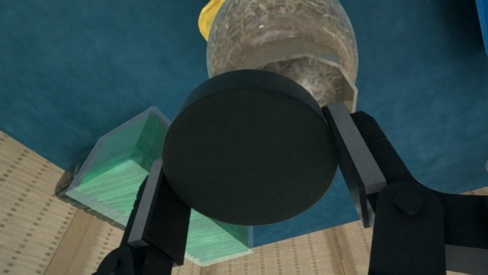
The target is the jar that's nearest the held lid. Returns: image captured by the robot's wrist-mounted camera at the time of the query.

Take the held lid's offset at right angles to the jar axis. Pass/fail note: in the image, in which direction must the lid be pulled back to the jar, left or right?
Right
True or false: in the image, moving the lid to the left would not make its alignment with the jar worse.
False
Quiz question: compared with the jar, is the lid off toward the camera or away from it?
Away from it
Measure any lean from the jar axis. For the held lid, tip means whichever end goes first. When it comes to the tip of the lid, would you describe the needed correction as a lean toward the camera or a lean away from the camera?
Toward
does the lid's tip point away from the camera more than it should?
yes
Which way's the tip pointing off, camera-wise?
Away from the camera.
